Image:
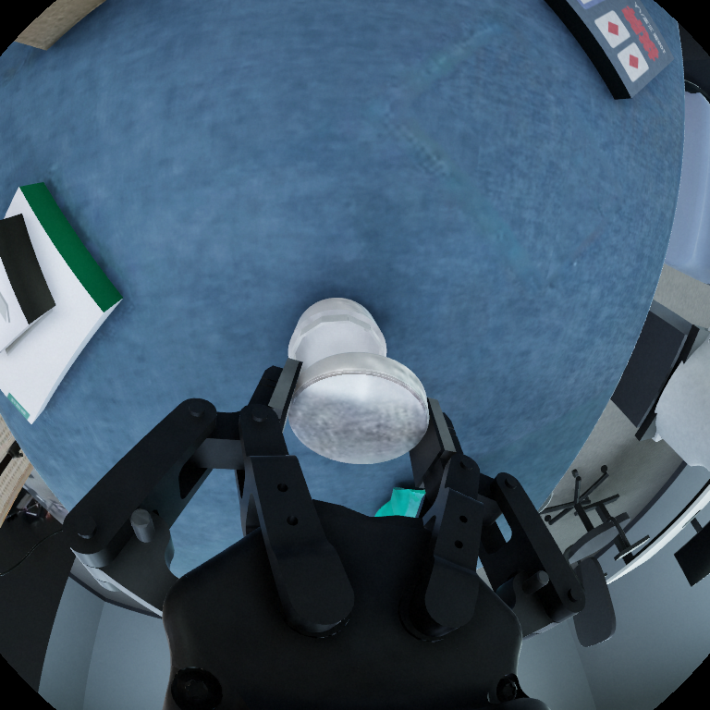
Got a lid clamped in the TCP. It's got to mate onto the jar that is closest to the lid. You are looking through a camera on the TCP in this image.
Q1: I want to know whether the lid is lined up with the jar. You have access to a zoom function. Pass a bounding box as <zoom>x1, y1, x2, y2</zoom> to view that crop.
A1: <zoom>250, 270, 520, 540</zoom>
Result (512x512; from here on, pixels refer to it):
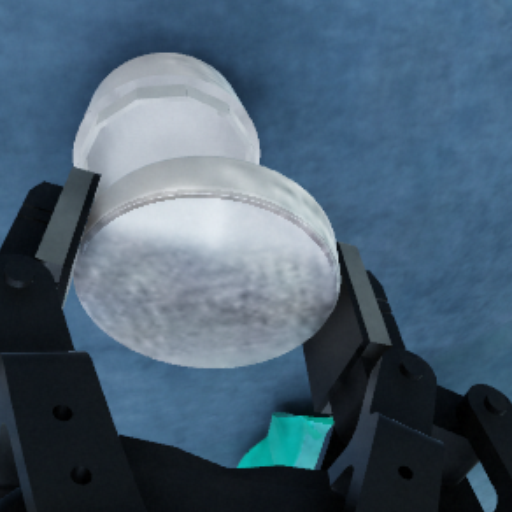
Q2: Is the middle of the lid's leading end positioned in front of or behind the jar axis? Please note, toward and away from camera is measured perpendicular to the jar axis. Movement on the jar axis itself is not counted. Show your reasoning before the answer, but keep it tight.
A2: Leading end at (207, 255), jar at (168, 177)
Gap along the axis ≈ 39.0 mm
Pushed straight on, it lands at (195, 164)
Its miss has a component of 9.8 px toward the viewer
Scale that way ≈ 3.08 px/mm
Offset = 9.8 / 3.08 = 3.2 mm
=> in front
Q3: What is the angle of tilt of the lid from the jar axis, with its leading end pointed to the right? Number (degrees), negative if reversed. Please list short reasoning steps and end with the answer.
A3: Leading end at (207, 255)
10 mm back along its center line: (205, 289)
If it were straight, that would be at (212, 286)
The difference has a component of 7.0 px to the left
At about 4.79 px/mm, that's 7.0 / 4.79 = 1.5 mm
Its back end leans asin(1.5 / 10) = 9° that way, so its leading end points to the right
=> 9
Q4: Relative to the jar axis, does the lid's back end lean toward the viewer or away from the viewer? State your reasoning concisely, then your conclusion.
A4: If it were straight, the lid would be seen about 40° from end-on
It's seen about 46° from end-on
Its back end leans 46 - 40 = 6° away from the viewer, so its leading end points toward the viewer
=> away
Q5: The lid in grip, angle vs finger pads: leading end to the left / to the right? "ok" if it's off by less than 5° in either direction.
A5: ok
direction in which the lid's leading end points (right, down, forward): [0.06, -0.60, 0.80]
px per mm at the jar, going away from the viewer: 3.1
